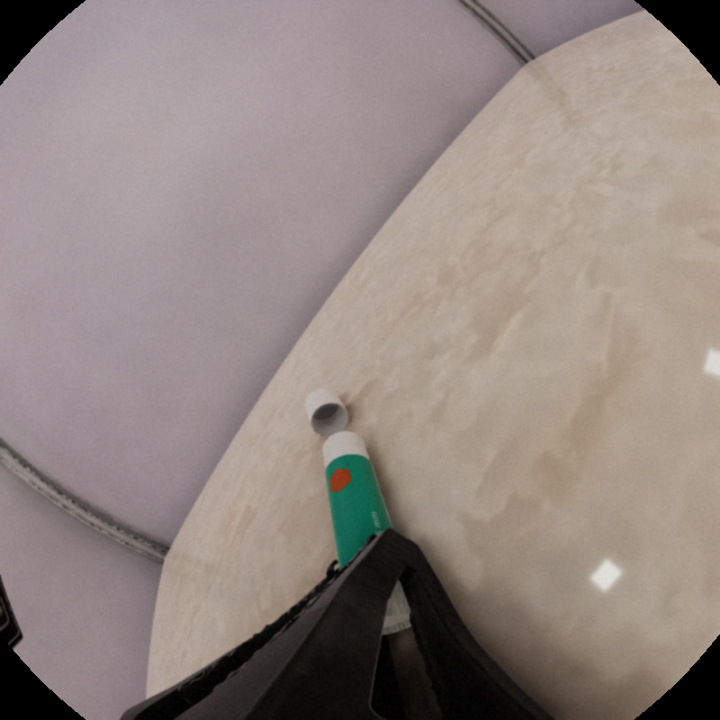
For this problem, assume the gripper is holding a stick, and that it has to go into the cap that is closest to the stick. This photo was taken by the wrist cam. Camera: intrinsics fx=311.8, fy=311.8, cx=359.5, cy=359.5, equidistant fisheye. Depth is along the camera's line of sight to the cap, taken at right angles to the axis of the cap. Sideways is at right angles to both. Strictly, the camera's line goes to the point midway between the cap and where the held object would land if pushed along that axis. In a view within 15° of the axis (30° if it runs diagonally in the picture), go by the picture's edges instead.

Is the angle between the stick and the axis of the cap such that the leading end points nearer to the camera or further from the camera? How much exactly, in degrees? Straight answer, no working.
nearer, 5 degrees
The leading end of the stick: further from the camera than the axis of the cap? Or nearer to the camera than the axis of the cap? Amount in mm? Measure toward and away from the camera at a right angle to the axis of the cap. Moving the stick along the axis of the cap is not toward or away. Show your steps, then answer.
Leading end at [343, 447], cap at [330, 420]
Gap along the axis ≈ 23.8 mm
Pushed straight in, it lands at [331, 423]
Its miss has a component of 3.2 px further from the camera
Scale that way ≈ 1.75 px/mm
Offset = 3.2 / 1.75 = 1.8 mm
So: further, 1.8 mm
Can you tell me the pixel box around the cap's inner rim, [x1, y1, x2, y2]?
[312, 403, 347, 436]
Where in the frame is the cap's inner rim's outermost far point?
[337, 434]
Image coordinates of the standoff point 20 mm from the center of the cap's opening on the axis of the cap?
[339, 439]
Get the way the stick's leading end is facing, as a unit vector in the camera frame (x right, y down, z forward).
[-0.18, -0.39, 0.90]
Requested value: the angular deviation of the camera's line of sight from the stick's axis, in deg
40 degrees
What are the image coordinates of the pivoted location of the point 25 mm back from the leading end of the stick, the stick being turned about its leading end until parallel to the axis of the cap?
[360, 480]
